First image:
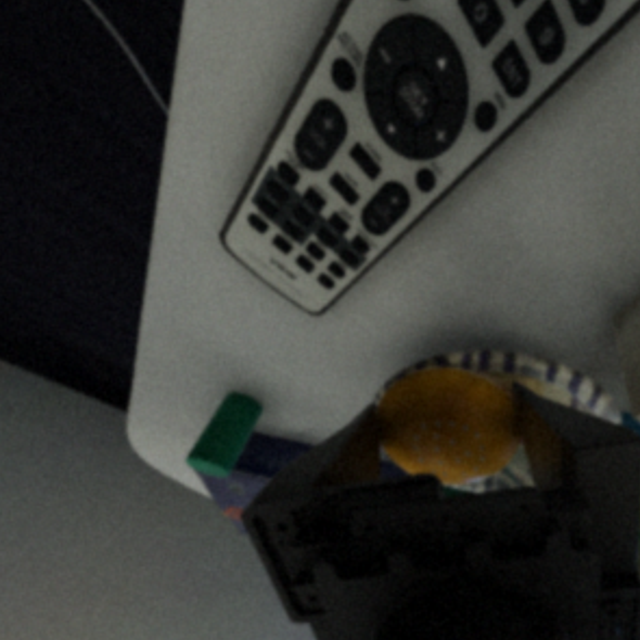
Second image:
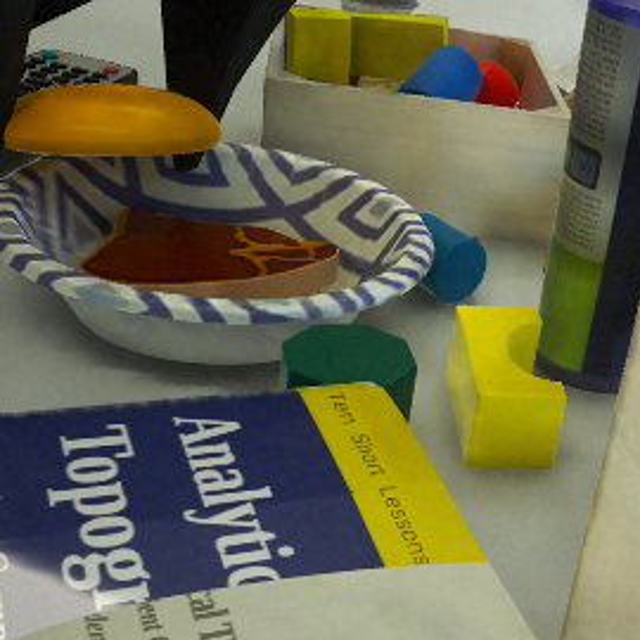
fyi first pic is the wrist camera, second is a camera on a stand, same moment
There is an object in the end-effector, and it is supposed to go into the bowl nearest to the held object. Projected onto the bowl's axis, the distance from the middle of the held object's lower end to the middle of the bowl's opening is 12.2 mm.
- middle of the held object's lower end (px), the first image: (447, 424)
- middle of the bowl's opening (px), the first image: (487, 445)
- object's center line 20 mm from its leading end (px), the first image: (444, 451)
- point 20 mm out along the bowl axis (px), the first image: (485, 474)
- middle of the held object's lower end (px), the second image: (112, 147)
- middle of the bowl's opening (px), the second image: (220, 213)
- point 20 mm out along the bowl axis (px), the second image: (221, 159)
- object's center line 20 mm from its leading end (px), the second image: (106, 88)
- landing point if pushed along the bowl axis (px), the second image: (113, 179)
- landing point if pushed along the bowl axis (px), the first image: (450, 406)
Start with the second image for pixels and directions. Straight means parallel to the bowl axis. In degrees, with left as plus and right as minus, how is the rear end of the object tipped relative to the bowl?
+4°
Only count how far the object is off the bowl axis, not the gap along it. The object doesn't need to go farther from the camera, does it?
No, it doesn't.
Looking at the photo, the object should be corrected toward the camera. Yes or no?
Yes
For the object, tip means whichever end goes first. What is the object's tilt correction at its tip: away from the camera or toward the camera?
The tip needs 15° away from the camera.
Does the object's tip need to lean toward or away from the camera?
It needs to lean away from the camera.
